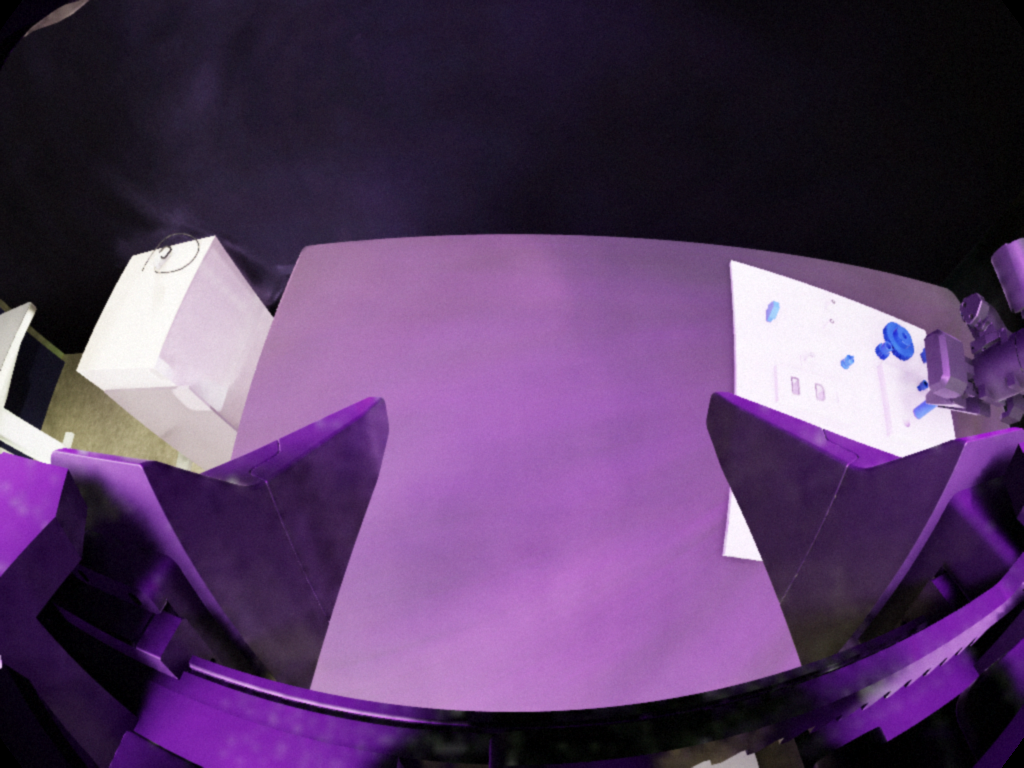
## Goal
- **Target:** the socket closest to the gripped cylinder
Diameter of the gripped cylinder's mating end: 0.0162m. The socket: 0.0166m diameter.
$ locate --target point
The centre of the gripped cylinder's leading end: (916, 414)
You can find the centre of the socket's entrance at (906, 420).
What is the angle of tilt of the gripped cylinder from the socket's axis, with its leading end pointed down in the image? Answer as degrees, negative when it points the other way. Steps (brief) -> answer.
Leading end at (916, 414)
20 mm back along its center line: (926, 406)
If it were straight, that would be at (926, 407)
The difference has a component of 0.7 px up in the image
At about 0.8 px/mm, that's 0.7 / 0.8 = 0.9 mm
Its rear end leans asin(0.9 / 20) = 3° that way, so its leading end points down in the image
Answer: 3
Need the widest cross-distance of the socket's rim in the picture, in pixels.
13
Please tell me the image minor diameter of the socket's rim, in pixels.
7
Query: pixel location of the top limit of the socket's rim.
(903, 415)
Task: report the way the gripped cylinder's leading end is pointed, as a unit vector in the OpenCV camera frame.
[0.00, 0.51, 0.86]
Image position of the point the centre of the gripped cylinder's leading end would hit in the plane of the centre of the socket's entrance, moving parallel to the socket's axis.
(905, 421)
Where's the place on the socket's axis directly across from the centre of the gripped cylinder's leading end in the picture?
(917, 413)
